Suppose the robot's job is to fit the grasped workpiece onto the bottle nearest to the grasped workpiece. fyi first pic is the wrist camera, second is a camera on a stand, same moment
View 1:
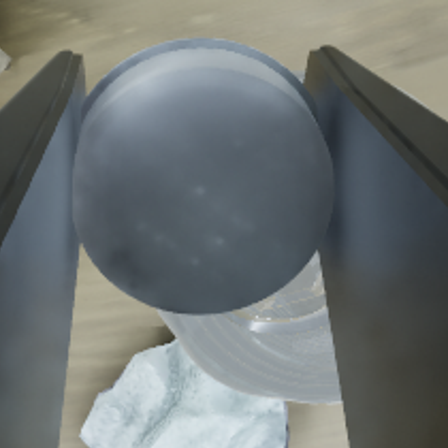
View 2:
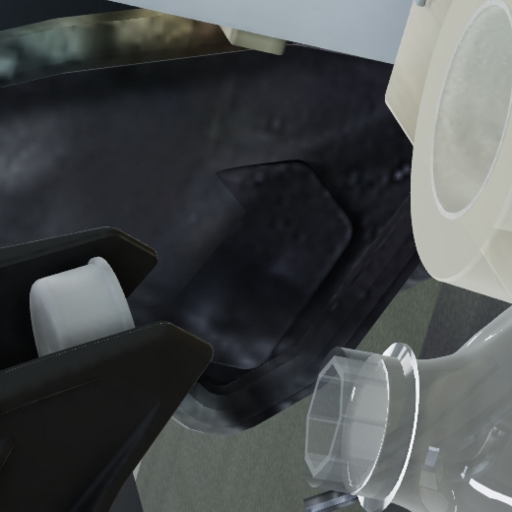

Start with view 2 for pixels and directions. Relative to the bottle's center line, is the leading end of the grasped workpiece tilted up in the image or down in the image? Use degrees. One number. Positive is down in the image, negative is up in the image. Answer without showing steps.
-25
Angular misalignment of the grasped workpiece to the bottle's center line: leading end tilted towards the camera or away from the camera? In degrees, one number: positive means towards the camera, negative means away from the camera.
-1
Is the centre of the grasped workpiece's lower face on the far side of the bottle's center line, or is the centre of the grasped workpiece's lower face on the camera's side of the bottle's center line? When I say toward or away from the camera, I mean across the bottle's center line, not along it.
camera's side
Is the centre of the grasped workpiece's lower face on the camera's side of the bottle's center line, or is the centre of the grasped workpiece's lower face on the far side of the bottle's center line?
camera's side
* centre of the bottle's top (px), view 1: (271,236)
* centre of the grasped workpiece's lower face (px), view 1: (198,165)
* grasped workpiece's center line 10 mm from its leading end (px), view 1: (202,192)
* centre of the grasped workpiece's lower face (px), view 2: (120,337)
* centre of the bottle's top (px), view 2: (323,416)
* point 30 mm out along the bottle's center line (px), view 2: (160,388)
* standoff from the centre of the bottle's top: 39.3 mm
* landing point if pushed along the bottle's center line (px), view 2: (335,376)
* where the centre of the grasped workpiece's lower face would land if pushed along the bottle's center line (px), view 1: (259,183)
